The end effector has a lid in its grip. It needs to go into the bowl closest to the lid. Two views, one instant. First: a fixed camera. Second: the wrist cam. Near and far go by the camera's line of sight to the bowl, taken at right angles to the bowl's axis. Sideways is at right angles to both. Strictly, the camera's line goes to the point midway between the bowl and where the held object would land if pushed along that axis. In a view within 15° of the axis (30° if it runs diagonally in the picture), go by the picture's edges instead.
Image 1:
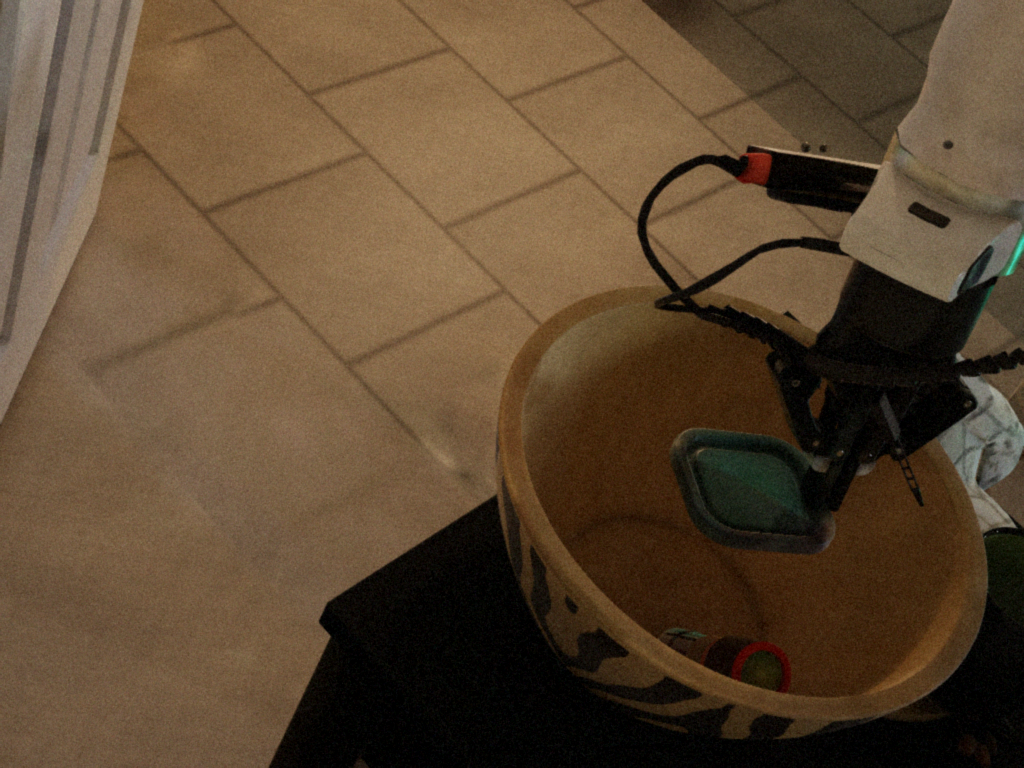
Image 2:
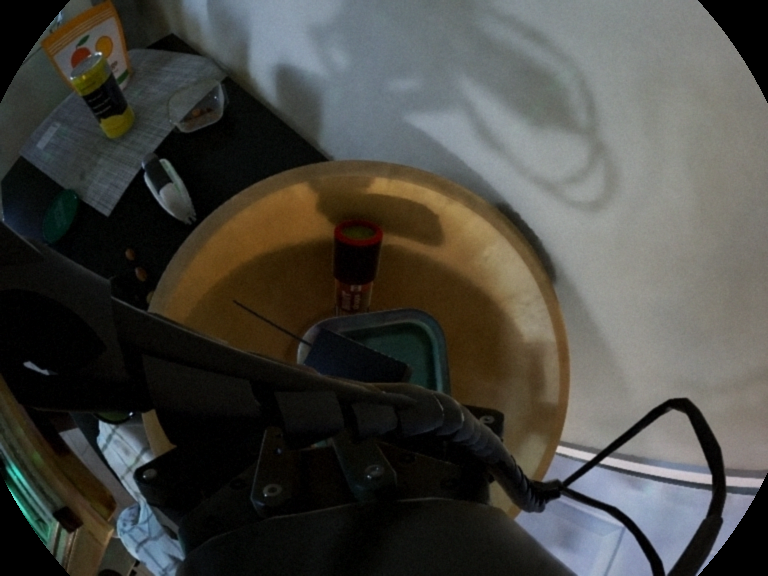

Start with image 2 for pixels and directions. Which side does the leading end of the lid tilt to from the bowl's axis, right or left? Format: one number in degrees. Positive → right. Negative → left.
-2
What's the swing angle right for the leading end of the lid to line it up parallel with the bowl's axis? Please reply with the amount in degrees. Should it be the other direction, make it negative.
2
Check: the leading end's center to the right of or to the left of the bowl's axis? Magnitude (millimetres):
left, 3.4 mm
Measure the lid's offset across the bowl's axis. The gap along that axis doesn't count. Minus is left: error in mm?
-3.4 mm
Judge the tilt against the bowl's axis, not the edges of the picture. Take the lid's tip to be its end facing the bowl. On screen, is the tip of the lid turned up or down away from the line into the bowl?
up
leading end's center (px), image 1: (749, 493)
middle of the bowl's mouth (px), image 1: (708, 541)
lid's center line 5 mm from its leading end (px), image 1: (752, 488)
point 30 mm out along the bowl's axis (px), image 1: (729, 512)
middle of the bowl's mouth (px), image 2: (367, 379)
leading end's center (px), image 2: (378, 386)
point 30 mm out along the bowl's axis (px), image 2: (376, 383)
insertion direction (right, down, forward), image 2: [-0.25, 0.22, 0.94]
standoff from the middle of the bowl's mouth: 51.2 mm
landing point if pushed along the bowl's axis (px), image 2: (363, 379)
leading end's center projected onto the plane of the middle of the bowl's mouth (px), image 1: (714, 542)
